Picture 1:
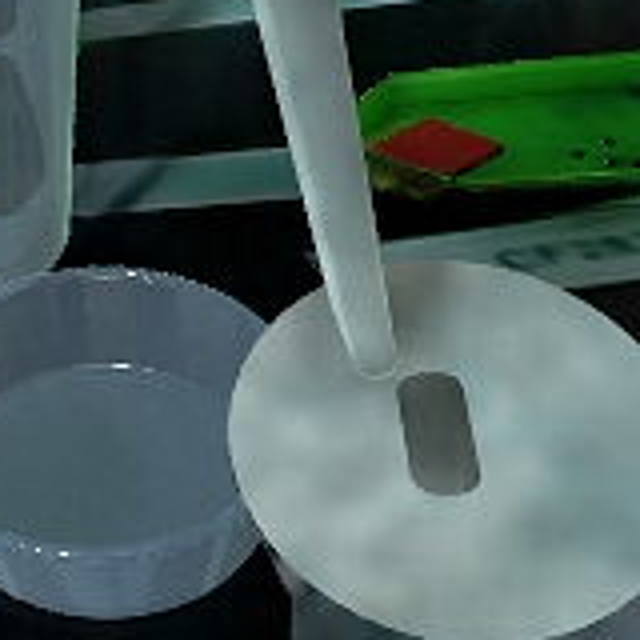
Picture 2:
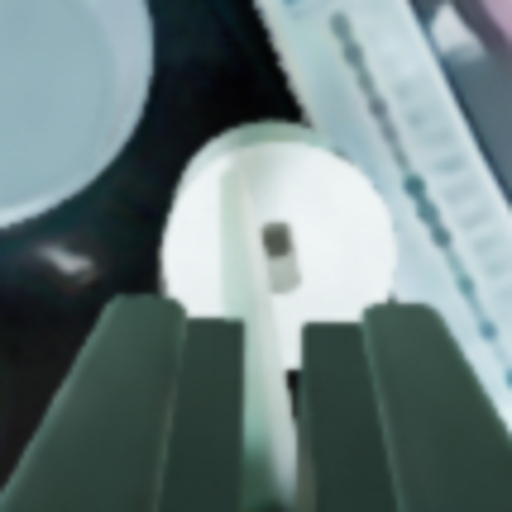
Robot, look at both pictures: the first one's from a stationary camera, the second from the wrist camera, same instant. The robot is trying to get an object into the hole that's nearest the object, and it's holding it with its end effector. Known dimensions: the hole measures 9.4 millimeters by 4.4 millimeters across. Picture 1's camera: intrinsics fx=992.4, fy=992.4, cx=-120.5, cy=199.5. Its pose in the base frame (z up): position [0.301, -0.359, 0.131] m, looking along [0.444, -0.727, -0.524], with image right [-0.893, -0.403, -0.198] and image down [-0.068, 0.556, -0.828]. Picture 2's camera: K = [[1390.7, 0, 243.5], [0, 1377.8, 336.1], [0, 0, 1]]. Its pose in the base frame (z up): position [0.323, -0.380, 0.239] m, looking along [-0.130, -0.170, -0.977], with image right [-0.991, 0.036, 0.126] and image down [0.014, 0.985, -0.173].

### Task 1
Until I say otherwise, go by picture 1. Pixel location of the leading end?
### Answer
(363, 333)
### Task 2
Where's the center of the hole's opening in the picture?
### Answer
(437, 431)
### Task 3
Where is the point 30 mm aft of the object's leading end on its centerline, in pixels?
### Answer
(316, 111)
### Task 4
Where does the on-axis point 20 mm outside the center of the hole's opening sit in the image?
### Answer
(422, 297)
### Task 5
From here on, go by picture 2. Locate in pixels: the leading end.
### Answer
(238, 199)
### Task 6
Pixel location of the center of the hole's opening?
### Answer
(279, 257)
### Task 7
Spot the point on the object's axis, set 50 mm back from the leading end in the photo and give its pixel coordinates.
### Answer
(248, 291)
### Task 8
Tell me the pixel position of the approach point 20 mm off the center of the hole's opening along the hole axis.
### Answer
(286, 285)
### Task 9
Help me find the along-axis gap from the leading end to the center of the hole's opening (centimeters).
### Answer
0.0 cm
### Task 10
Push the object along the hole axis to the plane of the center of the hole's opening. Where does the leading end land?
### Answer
(238, 199)
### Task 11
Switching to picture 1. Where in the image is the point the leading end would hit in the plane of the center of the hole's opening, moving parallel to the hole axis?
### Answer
(364, 336)
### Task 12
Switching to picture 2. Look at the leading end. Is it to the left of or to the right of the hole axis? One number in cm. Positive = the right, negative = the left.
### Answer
-0.5
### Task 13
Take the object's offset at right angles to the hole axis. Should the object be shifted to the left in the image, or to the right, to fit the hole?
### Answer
It should be shifted to the right.
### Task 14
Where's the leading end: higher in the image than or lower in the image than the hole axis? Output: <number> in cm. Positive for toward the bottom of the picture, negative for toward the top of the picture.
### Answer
-0.7
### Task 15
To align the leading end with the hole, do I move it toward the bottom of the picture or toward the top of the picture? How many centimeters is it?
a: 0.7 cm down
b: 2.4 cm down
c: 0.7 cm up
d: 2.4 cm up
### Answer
a
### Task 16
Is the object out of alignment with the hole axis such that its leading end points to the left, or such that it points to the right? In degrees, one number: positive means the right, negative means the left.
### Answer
-0.5
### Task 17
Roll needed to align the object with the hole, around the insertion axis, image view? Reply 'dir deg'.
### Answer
cw 11.8
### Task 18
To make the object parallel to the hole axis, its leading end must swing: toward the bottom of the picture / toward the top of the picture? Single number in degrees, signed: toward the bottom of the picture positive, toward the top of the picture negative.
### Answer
2.7
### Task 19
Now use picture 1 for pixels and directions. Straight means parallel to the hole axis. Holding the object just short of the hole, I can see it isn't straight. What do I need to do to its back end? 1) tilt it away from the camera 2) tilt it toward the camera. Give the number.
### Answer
1
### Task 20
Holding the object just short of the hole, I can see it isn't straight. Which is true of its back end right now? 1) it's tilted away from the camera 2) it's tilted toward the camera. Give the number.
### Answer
2
